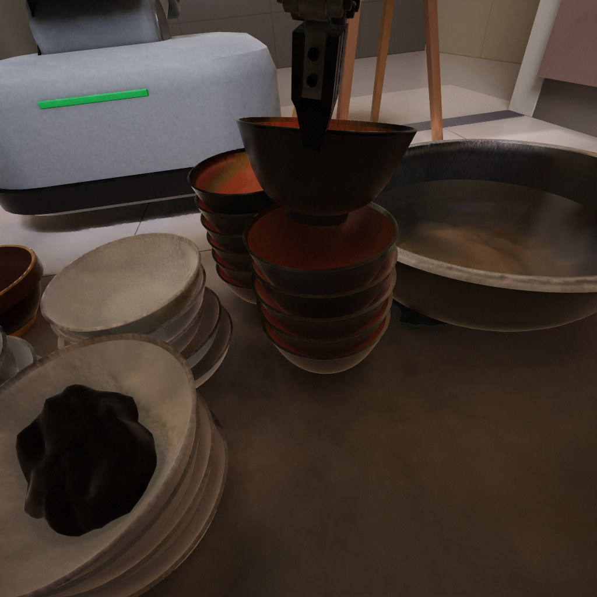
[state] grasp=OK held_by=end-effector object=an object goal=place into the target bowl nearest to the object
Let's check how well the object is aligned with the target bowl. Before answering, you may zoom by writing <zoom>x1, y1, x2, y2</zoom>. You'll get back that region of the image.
<zoom>150, 50, 470, 370</zoom>
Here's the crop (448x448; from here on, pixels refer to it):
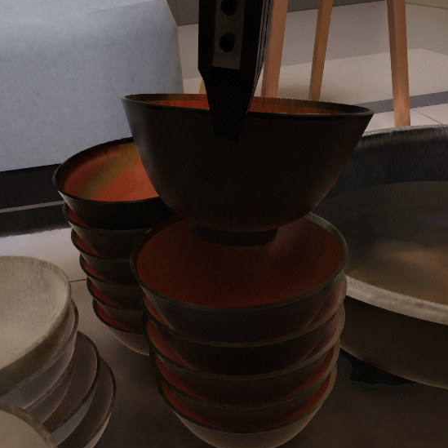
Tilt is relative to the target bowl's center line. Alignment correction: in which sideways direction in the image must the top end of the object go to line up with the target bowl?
Left
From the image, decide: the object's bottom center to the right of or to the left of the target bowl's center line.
Left
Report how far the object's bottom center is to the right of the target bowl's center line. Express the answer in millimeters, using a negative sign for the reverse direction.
-1.9
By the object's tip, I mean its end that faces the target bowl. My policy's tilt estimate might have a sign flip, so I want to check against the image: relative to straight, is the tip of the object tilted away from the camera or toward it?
The tip is tilted toward the camera.
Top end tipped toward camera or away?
away
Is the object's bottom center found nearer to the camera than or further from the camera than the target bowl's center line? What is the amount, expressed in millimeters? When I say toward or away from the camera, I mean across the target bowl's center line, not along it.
5.3 mm further
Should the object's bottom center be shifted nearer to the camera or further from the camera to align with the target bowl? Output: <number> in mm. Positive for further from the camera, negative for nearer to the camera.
-5.3
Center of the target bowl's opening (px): (236, 247)
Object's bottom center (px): (232, 230)
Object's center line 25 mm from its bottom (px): (236, 186)
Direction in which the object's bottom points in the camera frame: [-0.06, 0.84, 0.54]
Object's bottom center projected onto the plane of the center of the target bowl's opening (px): (233, 242)
